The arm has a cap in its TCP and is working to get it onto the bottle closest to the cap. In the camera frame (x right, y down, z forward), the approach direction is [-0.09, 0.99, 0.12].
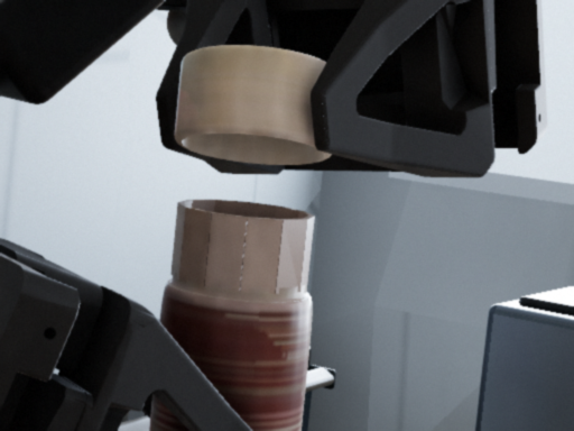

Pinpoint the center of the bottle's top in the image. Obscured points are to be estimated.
(246,208)
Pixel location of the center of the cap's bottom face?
(253,150)
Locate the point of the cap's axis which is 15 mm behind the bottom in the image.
(258,91)
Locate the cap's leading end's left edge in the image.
(173,142)
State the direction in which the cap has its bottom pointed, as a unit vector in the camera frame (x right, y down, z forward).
[-0.09, 0.99, -0.14]
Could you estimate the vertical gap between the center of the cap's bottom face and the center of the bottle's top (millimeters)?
14.7 mm
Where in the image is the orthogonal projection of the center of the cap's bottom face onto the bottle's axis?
(251,150)
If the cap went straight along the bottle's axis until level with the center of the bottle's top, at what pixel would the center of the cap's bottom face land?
(247,208)
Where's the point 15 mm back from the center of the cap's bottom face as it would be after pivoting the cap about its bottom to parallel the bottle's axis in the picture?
(258,90)
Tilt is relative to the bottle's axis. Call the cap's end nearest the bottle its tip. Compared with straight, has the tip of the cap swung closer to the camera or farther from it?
closer
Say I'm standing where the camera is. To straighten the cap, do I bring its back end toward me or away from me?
Toward
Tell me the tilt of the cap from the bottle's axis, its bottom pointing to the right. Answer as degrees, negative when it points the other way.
-0.1
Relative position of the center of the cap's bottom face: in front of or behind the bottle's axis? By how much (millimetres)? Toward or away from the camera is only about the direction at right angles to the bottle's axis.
Can't tell exactly from this view: probably between 7.0 mm in front and 4.0 mm behind. I'd look again from closer, or from another side.
